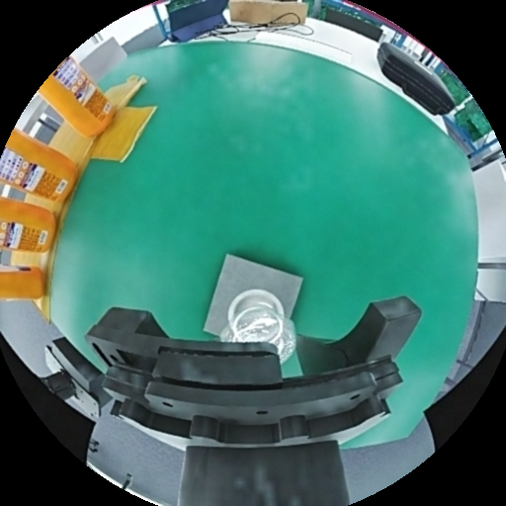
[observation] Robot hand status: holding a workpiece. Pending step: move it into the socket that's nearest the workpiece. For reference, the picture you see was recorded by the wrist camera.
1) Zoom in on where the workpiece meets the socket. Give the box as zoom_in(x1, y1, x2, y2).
zoom_in(200, 290, 300, 390)
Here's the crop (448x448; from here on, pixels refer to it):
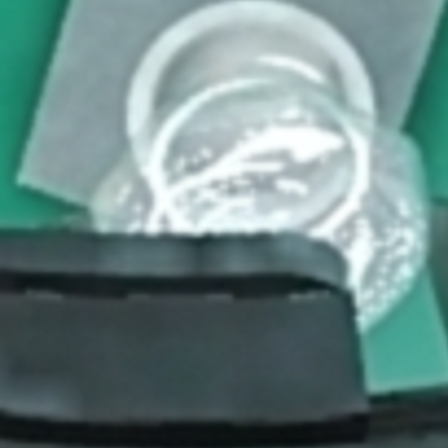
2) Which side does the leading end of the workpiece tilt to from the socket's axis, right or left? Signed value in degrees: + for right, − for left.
-1
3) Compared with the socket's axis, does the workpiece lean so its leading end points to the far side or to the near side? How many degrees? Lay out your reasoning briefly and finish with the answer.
Leading end at [257, 137]
30 mm back along its center line: [263, 217]
If it were straight, that would be at [259, 178]
The difference has a component of 41.7 px to the far side
At about 4.71 px/mm, that's 41.7 / 4.71 = 8.9 mm
Its back end leans asin(8.9 / 30) = 17° that way, so its leading end points to the near side
Final answer: 17° to the near side
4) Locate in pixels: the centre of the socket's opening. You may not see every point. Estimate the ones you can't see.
[251, 121]
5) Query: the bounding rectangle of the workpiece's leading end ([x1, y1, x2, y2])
[165, 57, 348, 208]
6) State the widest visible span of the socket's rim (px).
209
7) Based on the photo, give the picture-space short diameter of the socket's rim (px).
197
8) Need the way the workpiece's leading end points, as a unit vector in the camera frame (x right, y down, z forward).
[-0.02, -0.21, 0.98]
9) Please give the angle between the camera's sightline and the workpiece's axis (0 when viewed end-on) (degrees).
33
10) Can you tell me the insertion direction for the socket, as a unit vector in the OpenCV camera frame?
[0.01, 0.09, 1.00]
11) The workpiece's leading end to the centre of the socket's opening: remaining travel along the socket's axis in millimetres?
Unclear when looking along the axis: about 0 to 20 mm. A side view would settle it.
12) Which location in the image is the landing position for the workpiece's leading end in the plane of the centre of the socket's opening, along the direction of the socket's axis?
[256, 129]
